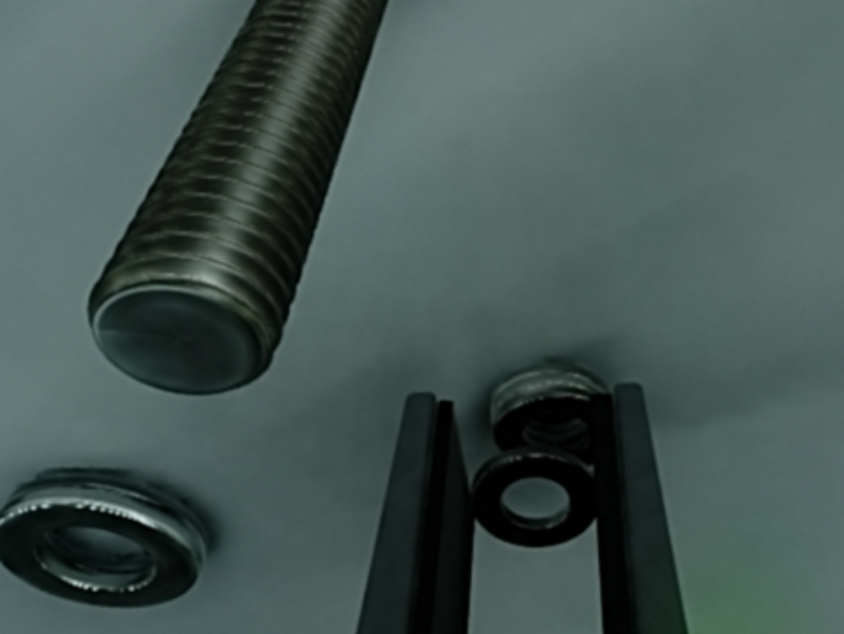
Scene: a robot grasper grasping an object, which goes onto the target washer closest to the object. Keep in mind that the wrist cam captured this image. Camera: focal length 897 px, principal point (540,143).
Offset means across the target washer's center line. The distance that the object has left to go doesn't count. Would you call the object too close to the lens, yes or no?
No
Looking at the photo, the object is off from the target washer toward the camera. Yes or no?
No
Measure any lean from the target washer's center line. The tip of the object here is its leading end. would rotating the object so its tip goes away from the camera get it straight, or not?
no
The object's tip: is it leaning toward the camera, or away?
away
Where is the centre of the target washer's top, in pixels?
(556,436)
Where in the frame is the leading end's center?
(535,492)
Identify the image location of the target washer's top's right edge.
(621,436)
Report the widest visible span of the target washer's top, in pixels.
129
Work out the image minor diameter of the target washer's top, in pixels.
78
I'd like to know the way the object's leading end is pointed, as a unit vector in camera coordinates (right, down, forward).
[0.01, -0.44, 0.90]
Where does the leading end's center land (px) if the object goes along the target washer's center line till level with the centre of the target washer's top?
(535,463)
